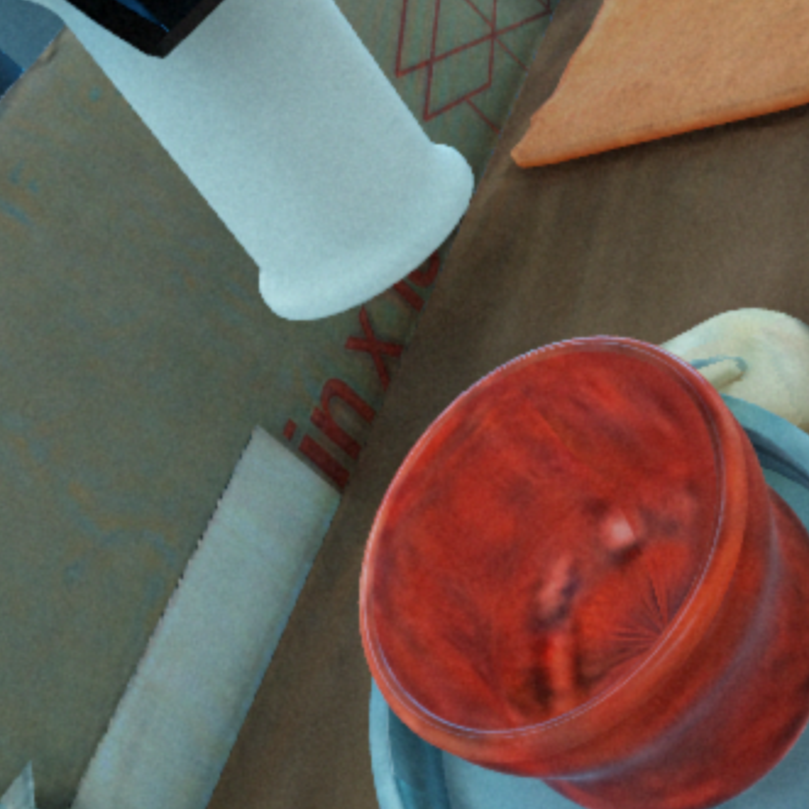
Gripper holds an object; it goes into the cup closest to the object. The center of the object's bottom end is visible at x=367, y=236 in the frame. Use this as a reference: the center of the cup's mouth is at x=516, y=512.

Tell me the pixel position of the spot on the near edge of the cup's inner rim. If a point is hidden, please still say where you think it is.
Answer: x=645, y=648
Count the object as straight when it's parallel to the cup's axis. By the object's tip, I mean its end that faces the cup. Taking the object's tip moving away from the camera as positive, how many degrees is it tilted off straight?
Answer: 3°
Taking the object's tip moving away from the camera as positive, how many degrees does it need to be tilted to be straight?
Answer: -3°
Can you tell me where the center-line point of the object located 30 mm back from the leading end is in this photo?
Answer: x=219, y=37
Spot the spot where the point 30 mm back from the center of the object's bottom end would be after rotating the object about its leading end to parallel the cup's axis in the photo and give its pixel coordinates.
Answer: x=182, y=69
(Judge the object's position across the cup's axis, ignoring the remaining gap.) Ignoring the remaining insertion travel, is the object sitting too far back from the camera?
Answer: Yes.
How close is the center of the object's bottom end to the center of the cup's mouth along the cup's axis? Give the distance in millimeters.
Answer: 25.8 mm
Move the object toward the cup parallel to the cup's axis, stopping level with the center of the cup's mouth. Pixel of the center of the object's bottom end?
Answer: x=506, y=361
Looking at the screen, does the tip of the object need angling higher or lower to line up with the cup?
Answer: Higher
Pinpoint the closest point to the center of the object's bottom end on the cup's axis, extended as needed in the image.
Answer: x=348, y=370
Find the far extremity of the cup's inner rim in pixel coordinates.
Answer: x=436, y=427
